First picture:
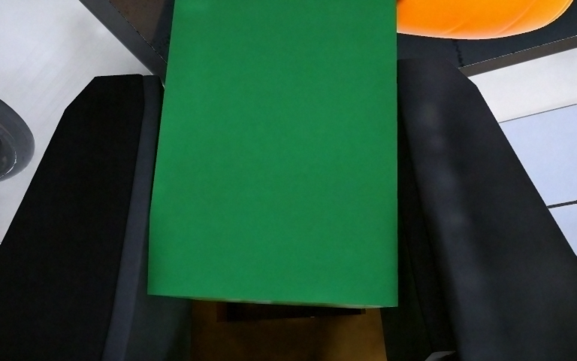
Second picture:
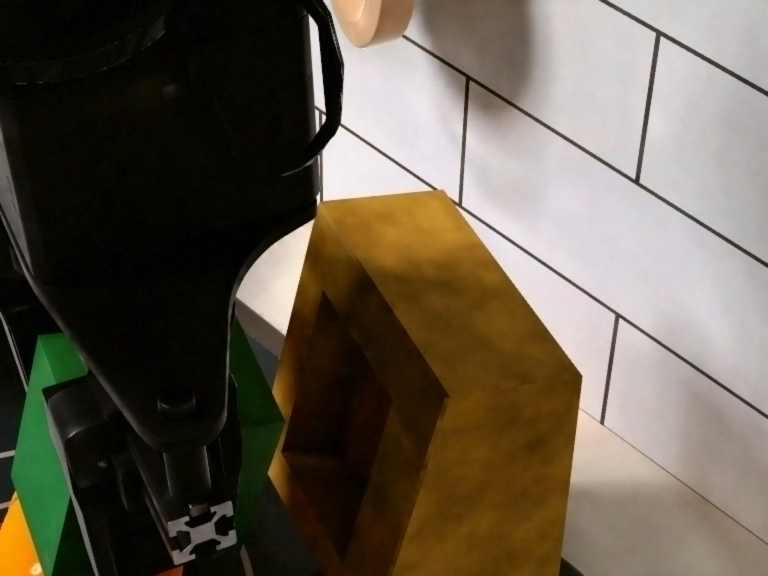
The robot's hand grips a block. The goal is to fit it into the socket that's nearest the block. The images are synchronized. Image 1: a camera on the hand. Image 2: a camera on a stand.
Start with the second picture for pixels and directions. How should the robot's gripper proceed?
Roll the block 5.8° counterclockwise, as seen from its back end. Then push it straight in.
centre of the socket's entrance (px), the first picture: [285, 216]
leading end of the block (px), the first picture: [289, 196]
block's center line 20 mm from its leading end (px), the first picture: [284, 164]
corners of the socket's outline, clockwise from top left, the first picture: [213, 128], [348, 118], [365, 314], [216, 322]
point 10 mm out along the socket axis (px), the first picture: [282, 206]
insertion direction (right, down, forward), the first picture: [0.05, 0.25, 0.97]
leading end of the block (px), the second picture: [237, 436]
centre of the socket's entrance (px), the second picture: [333, 428]
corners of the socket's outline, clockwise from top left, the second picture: [323, 289], [392, 399], [343, 564], [281, 452]
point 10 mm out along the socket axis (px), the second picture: [284, 436]
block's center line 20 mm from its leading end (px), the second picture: [133, 451]
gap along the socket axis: 18.8 mm
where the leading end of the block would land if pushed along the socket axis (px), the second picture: [329, 421]
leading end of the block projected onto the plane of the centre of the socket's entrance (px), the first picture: [294, 215]
